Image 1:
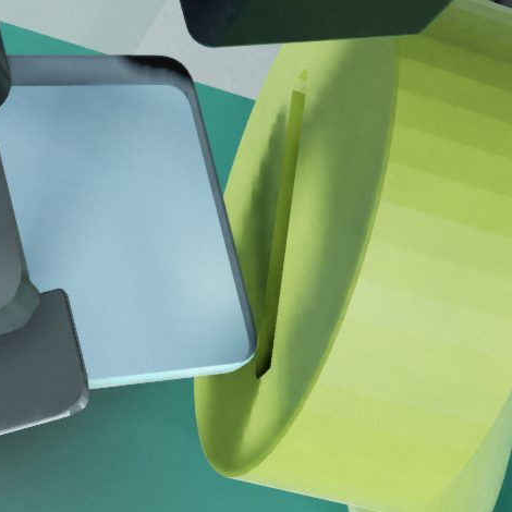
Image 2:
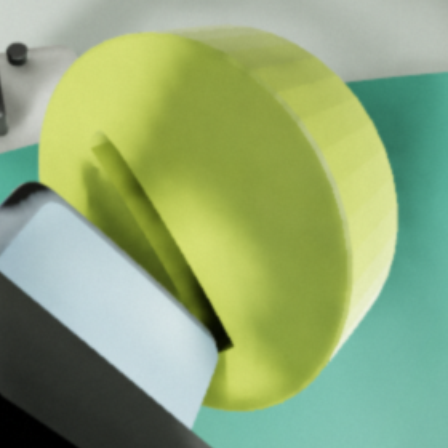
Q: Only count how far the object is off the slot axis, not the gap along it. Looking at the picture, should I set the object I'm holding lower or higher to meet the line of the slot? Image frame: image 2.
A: higher
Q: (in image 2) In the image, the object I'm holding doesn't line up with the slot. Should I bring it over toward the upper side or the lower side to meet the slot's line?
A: upper
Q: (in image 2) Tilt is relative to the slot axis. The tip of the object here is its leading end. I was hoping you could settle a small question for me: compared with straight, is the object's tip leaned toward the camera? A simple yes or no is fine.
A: No
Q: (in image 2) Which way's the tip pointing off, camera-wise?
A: Away from the camera.
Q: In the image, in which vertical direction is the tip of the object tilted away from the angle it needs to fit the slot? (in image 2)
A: Up
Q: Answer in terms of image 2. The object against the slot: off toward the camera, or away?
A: away
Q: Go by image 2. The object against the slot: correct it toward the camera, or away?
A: toward the camera
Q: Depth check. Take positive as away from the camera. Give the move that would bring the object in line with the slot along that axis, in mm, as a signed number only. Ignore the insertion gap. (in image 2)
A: -1.2
